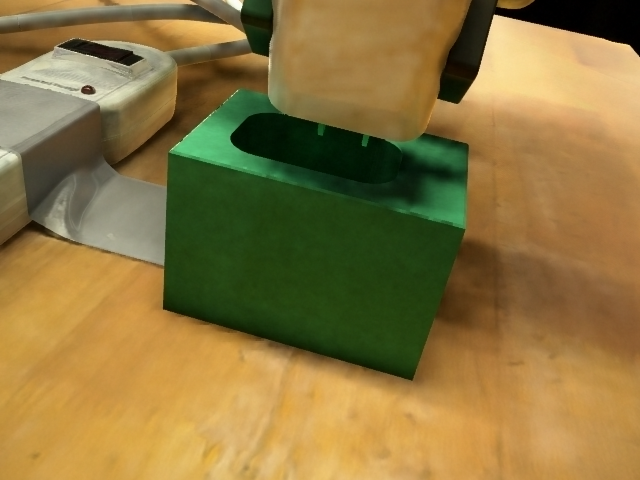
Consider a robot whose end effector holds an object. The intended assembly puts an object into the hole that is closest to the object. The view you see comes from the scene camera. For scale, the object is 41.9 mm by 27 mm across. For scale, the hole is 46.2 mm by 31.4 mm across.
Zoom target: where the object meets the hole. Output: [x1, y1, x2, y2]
[150, 0, 500, 350]
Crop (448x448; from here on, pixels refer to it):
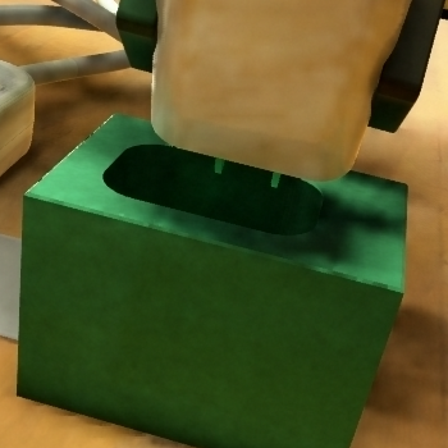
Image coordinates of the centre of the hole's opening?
(215, 186)
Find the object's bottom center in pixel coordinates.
(247, 173)
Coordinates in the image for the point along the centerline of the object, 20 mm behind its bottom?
(260, 104)
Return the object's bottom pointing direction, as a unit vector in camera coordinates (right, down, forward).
[-0.10, 0.55, 0.83]
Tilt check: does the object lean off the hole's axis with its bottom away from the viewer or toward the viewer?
Away
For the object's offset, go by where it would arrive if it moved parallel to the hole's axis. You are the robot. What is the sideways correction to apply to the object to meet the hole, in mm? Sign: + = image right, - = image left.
-6.3 mm
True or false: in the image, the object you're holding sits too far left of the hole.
False
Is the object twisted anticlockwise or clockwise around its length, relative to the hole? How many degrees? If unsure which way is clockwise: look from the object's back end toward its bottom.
2.4 deg anticlockwise
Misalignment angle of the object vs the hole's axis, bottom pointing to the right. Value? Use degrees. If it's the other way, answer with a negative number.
0.8
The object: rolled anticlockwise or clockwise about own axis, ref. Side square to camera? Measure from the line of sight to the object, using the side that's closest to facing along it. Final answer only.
Clockwise
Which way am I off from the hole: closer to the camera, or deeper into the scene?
Deeper into the scene.
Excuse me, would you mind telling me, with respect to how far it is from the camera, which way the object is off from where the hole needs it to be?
Too far from the camera
